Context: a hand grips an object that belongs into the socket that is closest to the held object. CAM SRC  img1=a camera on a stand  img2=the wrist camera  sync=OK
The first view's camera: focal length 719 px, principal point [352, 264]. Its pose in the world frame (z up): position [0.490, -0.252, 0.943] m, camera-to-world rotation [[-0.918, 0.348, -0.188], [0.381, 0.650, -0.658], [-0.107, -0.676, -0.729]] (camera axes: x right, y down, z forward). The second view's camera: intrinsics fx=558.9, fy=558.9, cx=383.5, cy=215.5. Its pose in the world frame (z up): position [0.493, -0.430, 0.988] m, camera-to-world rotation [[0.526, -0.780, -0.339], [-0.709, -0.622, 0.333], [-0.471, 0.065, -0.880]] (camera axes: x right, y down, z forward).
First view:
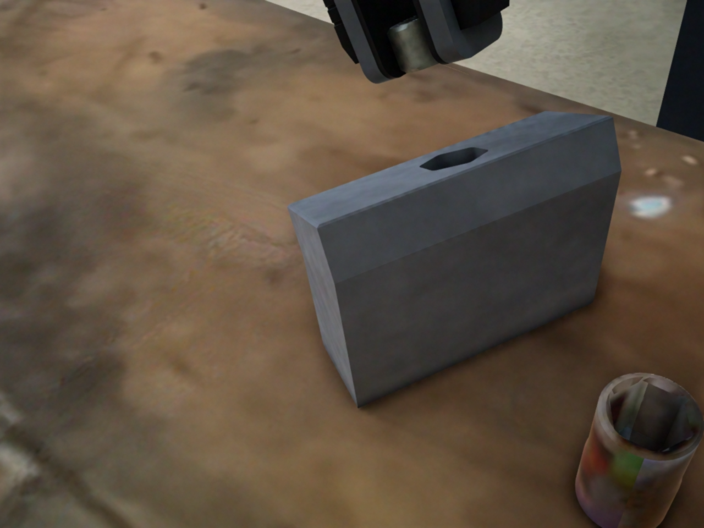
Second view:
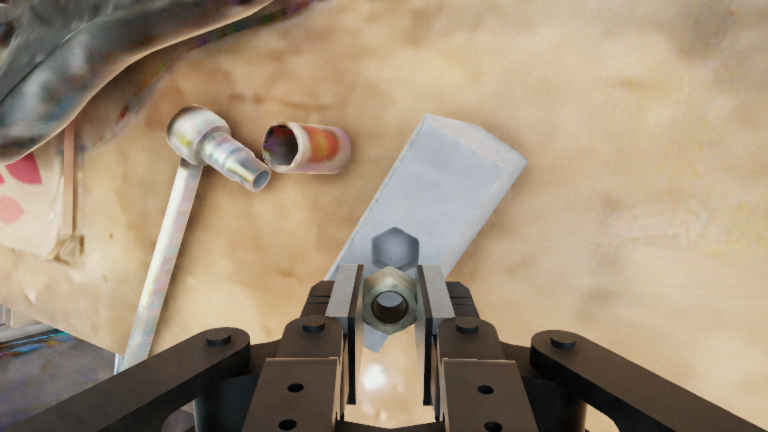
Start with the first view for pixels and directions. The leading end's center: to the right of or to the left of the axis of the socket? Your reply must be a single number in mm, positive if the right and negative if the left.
1
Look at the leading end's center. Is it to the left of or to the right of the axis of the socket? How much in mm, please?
Right, 1 mm
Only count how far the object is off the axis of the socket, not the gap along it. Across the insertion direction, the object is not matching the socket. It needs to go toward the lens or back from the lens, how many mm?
Toward the lens, 1 mm.
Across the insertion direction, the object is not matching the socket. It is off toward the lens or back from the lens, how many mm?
Back from the lens, 1 mm.
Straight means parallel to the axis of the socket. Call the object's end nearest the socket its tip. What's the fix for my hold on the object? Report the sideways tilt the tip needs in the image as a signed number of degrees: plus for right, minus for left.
-6°
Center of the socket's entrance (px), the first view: [453, 158]
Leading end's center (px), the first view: [434, 60]
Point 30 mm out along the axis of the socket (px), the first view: [424, 38]
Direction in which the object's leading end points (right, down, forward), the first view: [0.38, 0.86, 0.34]
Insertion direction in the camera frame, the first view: [0.27, 0.90, 0.33]
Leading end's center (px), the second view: [389, 292]
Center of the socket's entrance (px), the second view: [394, 252]
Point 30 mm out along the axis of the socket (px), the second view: [388, 296]
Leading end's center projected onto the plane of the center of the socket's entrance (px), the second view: [394, 256]
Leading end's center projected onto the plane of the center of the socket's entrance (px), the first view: [456, 156]
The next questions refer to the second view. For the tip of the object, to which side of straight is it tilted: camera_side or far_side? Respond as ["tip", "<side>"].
["tip", "far_side"]
